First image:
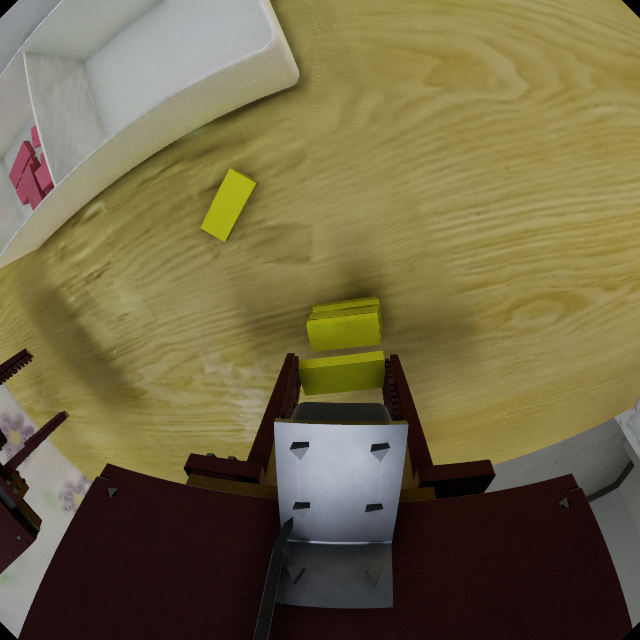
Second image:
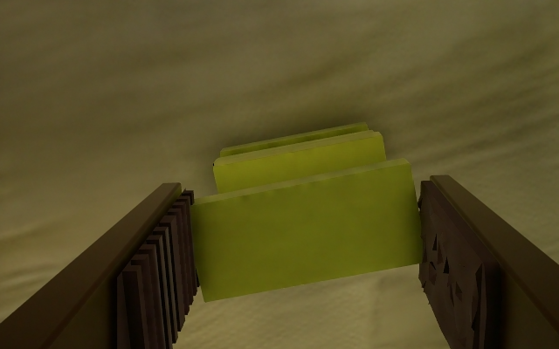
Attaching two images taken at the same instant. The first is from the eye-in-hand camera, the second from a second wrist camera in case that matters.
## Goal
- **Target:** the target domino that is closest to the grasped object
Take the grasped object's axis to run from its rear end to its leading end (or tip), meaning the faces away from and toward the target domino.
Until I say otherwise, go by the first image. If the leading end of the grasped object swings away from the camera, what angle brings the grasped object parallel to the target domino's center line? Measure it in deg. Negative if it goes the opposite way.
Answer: +2
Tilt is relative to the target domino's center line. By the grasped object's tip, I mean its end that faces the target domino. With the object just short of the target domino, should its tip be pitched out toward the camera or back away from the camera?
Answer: Back away from the camera
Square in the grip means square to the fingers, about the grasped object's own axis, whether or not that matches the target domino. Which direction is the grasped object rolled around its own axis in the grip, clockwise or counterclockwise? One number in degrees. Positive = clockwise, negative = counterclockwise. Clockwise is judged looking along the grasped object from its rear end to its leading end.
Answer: -10
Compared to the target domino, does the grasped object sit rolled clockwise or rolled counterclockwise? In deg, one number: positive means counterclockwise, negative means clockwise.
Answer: +1
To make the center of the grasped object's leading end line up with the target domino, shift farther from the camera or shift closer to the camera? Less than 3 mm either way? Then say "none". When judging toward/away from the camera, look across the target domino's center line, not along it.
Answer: none
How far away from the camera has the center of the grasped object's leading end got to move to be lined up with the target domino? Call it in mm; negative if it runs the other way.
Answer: -0.4
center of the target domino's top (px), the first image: [343, 335]
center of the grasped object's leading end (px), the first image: [342, 369]
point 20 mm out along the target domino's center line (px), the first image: [343, 354]
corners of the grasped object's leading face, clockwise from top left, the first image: [298, 360], [382, 350], [385, 378], [306, 386]
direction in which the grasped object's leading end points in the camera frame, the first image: [0.07, -0.53, 0.85]
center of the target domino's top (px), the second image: [303, 188]
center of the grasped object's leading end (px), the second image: [304, 225]
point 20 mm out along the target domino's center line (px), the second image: [303, 209]
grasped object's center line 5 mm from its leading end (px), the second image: [304, 232]
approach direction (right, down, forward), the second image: [0.04, -0.22, 0.97]
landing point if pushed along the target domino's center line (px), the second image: [304, 186]
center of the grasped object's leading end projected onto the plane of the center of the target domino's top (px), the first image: [343, 336]
